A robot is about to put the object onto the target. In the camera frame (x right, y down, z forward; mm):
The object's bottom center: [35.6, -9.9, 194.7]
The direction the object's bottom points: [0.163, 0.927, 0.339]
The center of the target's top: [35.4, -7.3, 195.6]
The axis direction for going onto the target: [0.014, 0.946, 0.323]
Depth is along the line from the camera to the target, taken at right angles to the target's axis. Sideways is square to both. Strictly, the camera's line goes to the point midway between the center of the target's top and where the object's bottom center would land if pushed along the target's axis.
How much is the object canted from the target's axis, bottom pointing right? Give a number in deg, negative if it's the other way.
8

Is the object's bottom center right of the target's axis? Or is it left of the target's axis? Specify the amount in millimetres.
0 mm

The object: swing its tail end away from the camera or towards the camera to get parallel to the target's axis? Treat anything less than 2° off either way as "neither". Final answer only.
Away
